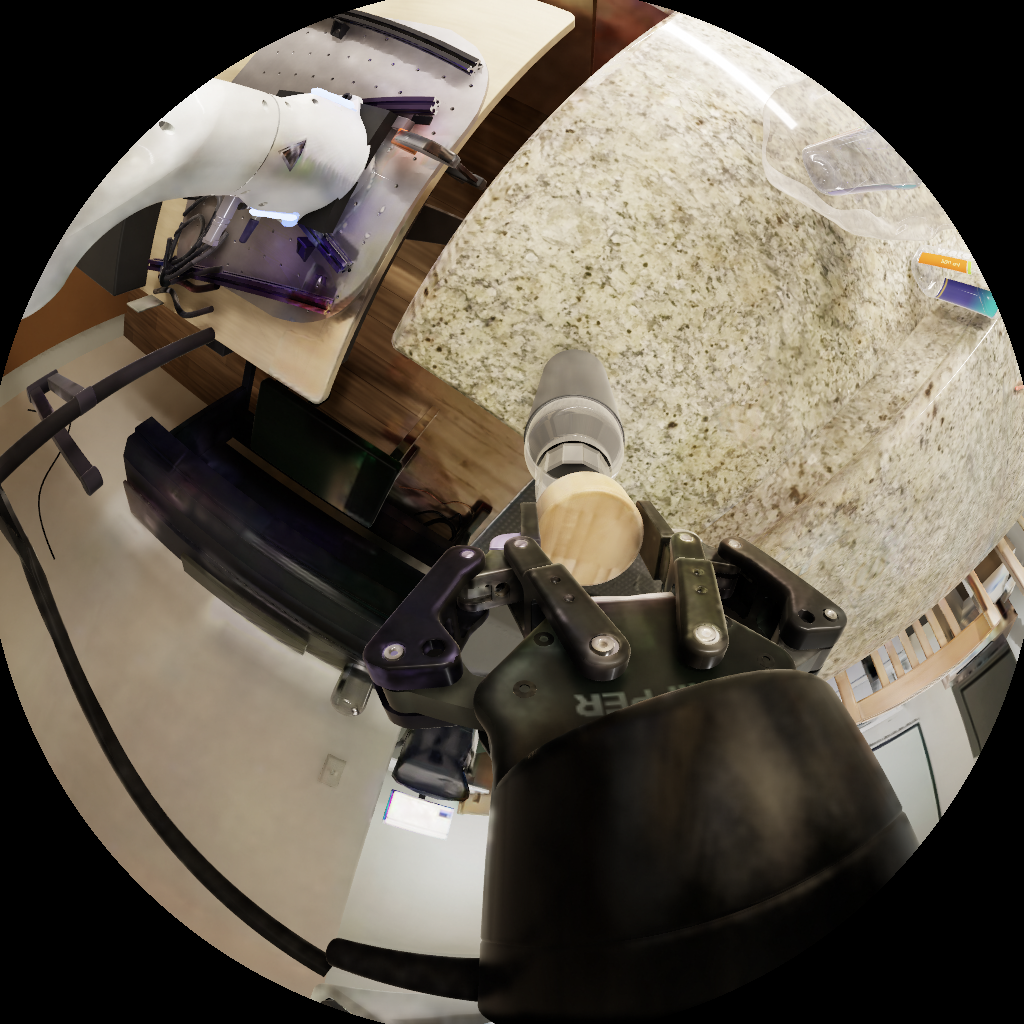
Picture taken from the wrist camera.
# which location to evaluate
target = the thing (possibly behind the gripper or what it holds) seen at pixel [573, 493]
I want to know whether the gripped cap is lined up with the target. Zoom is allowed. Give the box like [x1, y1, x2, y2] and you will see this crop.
[520, 440, 700, 620]
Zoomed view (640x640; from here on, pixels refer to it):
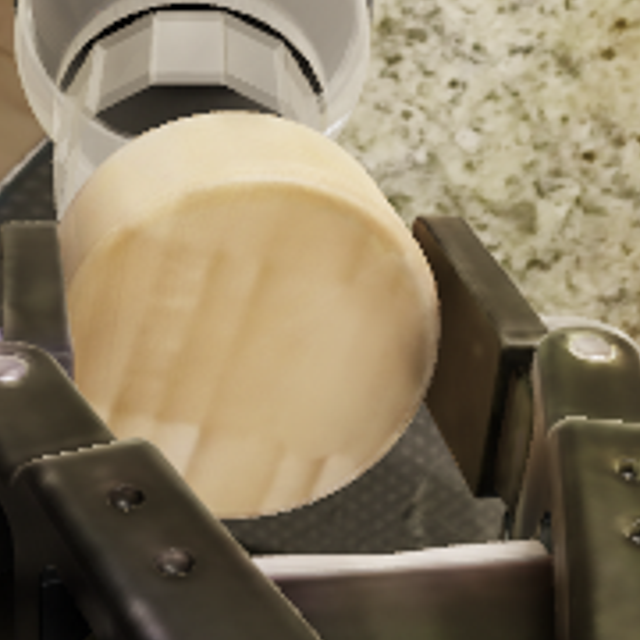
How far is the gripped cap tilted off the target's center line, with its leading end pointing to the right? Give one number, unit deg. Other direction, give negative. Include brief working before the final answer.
Leading end at (223, 280)
20 mm back along its center line: (248, 348)
If it were straight, that would be at (223, 377)
The difference has a component of 24.4 px to the right
At about 7.93 px/mm, that's 24.4 / 7.93 = 3.1 mm
Its rear end leans asin(3.1 / 20) = 9° that way, so its leading end points to the left
Answer: -9
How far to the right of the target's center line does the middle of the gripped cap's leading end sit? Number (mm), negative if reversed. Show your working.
Leading end at (223, 280), target at (188, 190)
Gap along the axis ≈ 25.6 mm
Pushed straight on, it lands at (223, 178)
Its miss has a component of 34.3 px to the right
Scale that way ≈ 6.43 px/mm
Offset = 34.3 / 6.43 = 5.3 mm
Answer: 5.3
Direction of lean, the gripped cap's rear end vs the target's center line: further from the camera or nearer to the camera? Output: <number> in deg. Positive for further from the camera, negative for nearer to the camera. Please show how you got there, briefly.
Leading end at (223, 280)
20 mm back along its center line: (248, 348)
If it were straight, that would be at (223, 377)
The difference has a component of 25.3 px nearer to the camera
At about 5.99 px/mm, that's 25.3 / 5.99 = 4.2 mm
Its rear end leans asin(4.2 / 20) = 12° that way, so its leading end points further from the camera
Answer: -12
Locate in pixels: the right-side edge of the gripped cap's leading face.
(394, 271)
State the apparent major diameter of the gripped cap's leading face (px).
354
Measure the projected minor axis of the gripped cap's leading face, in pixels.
316
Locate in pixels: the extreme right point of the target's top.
(326, 192)
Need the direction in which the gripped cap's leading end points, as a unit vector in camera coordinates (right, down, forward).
[0.02, -0.41, 0.91]
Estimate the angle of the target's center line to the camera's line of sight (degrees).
34
